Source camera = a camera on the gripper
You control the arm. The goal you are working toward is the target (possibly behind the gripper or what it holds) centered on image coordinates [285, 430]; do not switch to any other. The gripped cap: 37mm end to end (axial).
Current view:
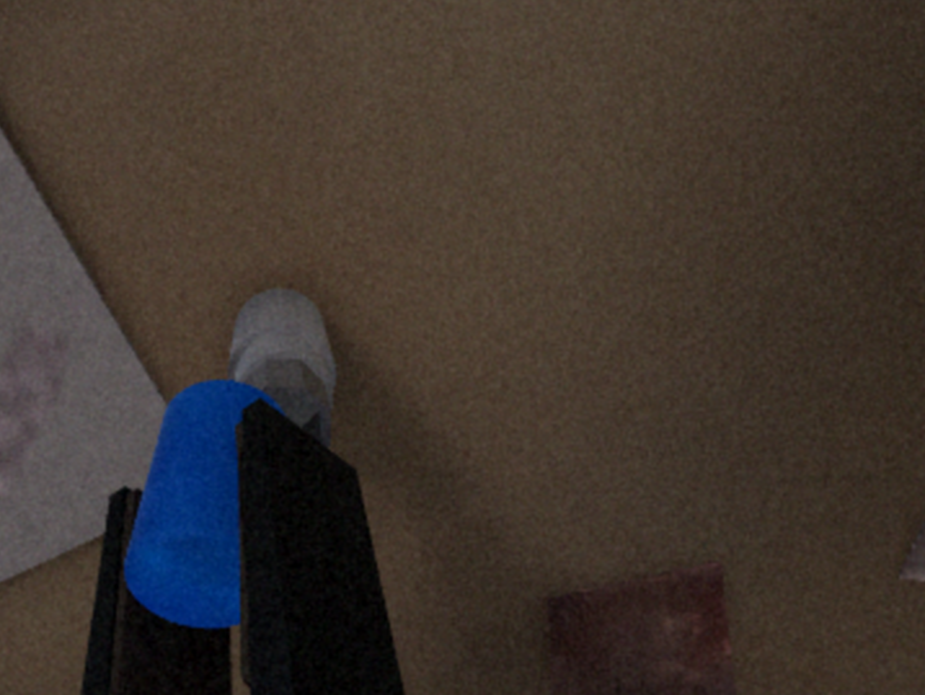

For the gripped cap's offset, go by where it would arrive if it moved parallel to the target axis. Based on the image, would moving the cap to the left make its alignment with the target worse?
Yes

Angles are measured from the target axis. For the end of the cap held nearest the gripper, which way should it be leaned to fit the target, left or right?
right

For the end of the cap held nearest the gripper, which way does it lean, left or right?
left

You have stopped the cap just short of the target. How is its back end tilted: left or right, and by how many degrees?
Left, 4°

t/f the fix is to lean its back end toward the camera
true

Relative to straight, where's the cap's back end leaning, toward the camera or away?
It's leaning away from the camera.

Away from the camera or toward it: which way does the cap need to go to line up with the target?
away

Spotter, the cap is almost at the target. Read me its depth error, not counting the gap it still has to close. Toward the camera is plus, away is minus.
+1 mm

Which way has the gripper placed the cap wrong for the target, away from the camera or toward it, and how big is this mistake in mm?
Toward the camera, 1 mm.
